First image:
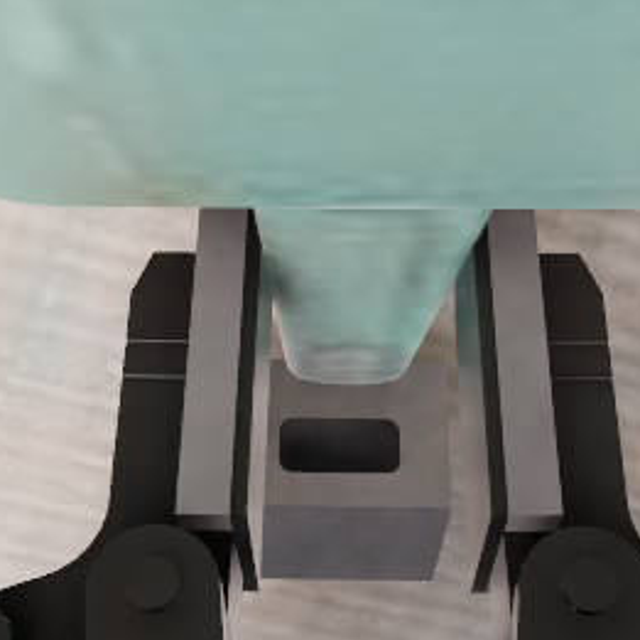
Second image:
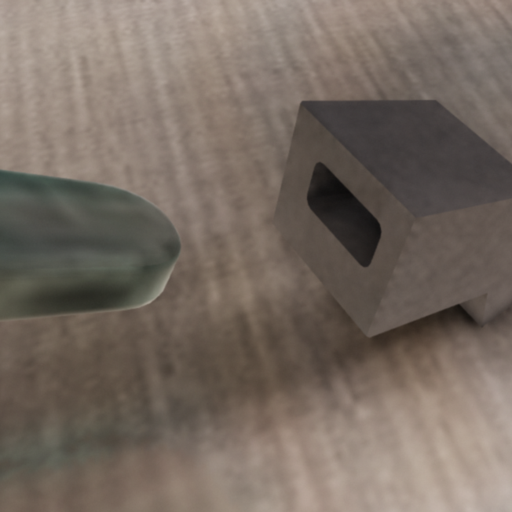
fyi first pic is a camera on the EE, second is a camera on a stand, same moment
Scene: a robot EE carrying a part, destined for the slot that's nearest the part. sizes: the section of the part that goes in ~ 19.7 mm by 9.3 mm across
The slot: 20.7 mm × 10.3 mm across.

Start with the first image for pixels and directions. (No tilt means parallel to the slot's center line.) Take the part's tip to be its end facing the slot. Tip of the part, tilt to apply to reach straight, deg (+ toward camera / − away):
16°

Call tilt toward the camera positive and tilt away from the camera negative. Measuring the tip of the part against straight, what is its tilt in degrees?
-16°
